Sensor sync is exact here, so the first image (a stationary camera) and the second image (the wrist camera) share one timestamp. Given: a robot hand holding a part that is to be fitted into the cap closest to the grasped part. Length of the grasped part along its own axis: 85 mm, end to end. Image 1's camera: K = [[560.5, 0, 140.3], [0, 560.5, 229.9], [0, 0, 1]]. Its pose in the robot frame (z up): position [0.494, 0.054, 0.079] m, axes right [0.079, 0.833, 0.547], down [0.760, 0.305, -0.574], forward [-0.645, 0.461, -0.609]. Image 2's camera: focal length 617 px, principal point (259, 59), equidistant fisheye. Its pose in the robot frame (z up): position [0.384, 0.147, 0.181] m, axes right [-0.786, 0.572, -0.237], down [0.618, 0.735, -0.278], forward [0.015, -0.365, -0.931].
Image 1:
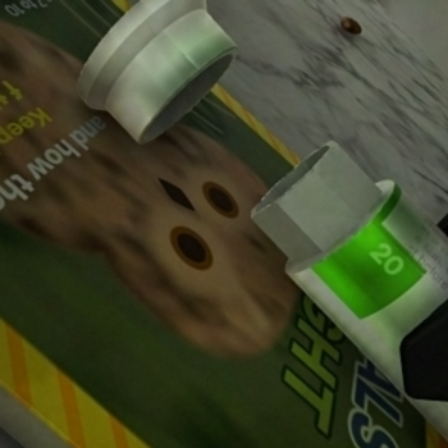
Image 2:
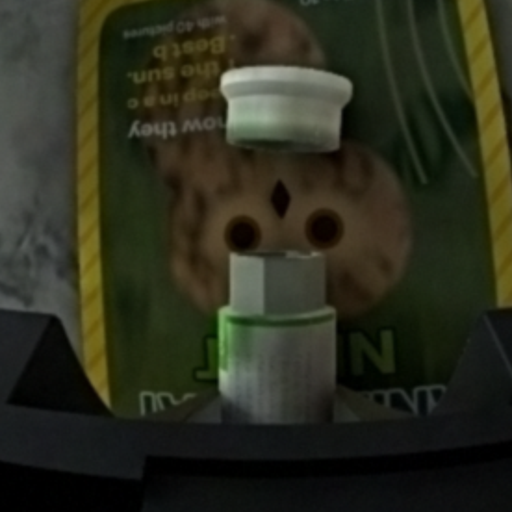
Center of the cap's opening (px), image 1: (188, 98)
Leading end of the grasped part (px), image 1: (290, 178)
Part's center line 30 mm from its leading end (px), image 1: (389, 281)
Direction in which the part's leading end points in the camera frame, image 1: [-0.69, -0.72, -0.01]
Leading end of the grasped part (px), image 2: (276, 253)
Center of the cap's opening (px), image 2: (282, 145)
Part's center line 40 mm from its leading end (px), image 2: (276, 408)
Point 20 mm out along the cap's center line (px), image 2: (276, 224)
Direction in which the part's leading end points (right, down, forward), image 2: [0.00, -0.97, 0.24]
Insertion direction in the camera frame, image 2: [0.07, -0.97, 0.24]
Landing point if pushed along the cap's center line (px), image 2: (284, 144)
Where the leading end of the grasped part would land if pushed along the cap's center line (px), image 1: (203, 83)

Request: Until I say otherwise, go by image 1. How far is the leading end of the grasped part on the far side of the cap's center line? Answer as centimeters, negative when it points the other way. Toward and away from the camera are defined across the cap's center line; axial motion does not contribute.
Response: -0.04

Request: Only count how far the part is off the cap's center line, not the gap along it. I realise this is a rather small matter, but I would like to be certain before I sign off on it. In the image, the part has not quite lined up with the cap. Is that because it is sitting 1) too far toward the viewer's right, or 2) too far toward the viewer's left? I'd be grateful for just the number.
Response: 1

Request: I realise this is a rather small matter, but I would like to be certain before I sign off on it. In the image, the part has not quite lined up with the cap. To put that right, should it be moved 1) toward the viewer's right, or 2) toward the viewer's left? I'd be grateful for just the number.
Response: 2

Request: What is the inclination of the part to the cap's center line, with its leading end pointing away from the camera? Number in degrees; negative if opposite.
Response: -4

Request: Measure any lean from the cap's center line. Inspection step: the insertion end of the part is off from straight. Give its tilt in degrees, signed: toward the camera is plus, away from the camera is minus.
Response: 4°
